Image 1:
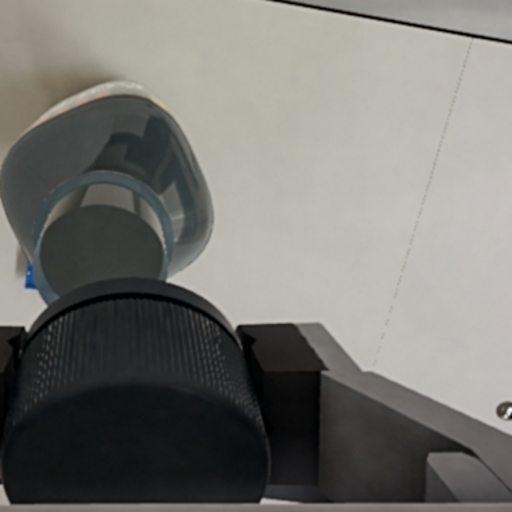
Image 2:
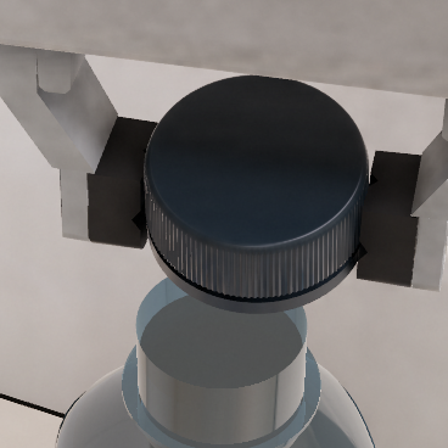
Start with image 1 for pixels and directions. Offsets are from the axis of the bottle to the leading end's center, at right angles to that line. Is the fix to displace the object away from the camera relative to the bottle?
No
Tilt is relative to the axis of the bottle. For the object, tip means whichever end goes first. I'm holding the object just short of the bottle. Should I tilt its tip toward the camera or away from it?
Away from the camera.
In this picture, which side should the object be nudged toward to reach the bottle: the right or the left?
It should be nudged toward the left.
